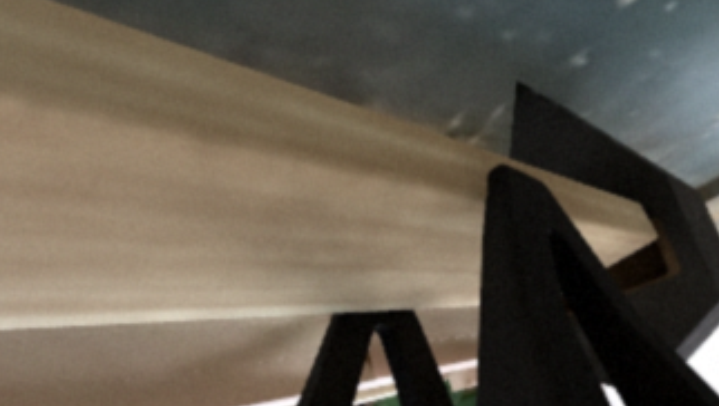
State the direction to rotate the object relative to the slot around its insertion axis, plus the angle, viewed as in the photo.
clockwise, 6.5°
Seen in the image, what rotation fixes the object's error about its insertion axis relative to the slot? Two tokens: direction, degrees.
clockwise 6.5
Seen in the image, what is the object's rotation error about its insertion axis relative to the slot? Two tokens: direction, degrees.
anticlockwise 6.5
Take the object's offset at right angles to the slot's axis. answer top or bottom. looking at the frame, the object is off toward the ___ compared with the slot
top
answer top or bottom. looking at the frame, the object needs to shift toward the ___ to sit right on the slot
bottom
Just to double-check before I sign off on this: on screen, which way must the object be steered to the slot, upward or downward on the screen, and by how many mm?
Downward, 7.4 mm
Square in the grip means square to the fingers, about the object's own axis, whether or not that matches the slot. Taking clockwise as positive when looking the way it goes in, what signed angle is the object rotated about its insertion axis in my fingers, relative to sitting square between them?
-5.9°
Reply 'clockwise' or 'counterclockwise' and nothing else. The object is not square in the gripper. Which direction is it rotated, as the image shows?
counterclockwise
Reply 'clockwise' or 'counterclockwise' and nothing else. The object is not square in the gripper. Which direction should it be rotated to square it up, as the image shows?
clockwise
